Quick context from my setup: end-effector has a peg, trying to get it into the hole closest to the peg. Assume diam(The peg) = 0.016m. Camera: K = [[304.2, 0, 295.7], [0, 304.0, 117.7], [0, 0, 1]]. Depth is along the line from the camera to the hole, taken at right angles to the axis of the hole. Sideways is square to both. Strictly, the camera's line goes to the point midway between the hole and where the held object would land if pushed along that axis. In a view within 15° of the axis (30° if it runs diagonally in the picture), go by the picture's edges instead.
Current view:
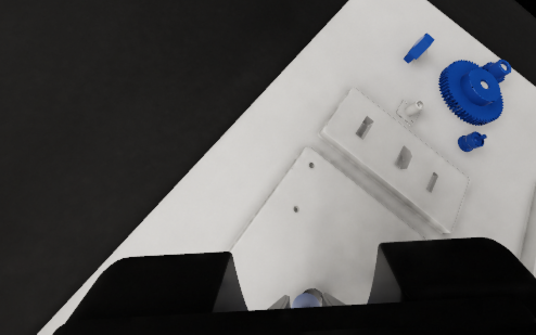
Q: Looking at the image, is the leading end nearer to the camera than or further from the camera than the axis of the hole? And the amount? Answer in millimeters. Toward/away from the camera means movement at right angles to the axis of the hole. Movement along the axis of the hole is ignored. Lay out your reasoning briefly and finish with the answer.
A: Leading end at (306, 309), hole at (312, 306)
Gap along the axis ≈ 4.5 mm
Pushed straight in, it lands at (303, 308)
Its miss has a component of 7.8 px nearer to the camera
Scale that way ≈ 1.74 px/mm
Offset = 7.8 / 1.74 = 4.5 mm
So: Nearer, 4.5 mm

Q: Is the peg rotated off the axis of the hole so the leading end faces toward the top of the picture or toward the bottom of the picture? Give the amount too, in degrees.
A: Up, 10 degrees

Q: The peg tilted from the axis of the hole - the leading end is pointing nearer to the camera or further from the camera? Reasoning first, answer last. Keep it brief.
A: Leading end at (306, 309)
10 mm back along its center line: (306, 314)
If it were straight, that would be at (312, 313)
The difference has a component of 5.0 px nearer to the camera
At about 1.9 px/mm, that's 5.0 / 1.9 = 2.6 mm
Its rear end leans asin(2.6 / 10) = 15° that way, so its leading end points further from the camera
So: Further

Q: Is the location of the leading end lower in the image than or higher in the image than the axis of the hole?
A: Lower

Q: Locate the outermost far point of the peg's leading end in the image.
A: (319, 317)

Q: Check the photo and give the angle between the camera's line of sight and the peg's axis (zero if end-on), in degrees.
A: 12 degrees

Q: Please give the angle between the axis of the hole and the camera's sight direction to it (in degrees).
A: 22 degrees

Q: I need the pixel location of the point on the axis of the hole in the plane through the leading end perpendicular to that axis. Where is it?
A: (315, 307)
